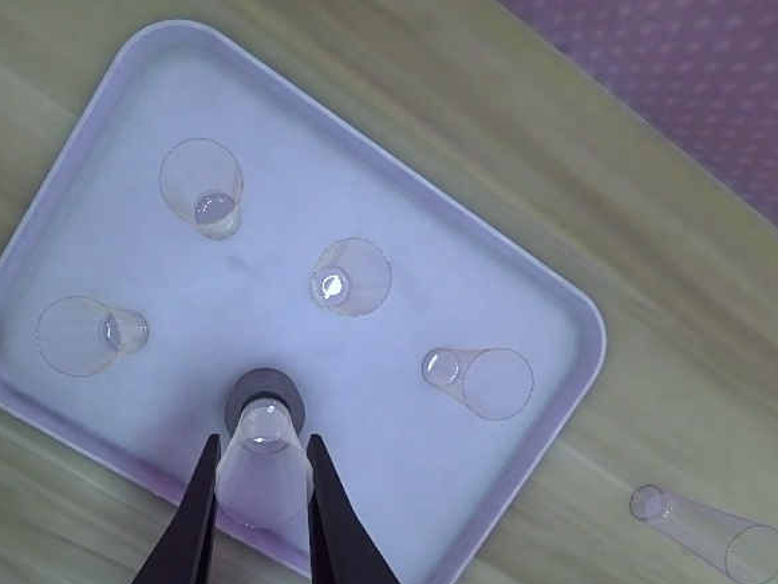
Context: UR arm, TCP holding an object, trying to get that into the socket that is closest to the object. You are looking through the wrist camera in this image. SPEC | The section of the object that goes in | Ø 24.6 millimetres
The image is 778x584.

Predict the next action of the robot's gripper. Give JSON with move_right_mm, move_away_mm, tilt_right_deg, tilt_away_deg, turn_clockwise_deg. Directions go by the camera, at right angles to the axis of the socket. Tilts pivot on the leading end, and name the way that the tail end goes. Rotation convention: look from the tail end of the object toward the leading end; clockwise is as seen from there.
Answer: {"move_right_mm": -0.2, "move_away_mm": 0.4, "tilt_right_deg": 1, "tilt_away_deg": -5, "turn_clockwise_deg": 0}
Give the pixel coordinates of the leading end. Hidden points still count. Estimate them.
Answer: (265, 421)
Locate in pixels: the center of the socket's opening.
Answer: (265, 415)
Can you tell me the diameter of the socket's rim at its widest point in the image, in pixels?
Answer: 51
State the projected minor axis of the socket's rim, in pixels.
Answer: 49
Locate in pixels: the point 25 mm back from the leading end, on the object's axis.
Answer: (264, 444)
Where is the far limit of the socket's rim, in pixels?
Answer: (265, 440)
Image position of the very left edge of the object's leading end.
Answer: (240, 421)
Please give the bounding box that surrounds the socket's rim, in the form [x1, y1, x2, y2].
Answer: [239, 390, 290, 440]
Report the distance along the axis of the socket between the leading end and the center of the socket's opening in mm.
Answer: 11.0 mm
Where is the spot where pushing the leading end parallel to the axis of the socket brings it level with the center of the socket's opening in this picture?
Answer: (265, 415)
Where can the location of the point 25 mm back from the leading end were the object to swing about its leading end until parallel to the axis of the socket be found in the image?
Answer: (266, 438)
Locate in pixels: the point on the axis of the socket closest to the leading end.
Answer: (265, 422)
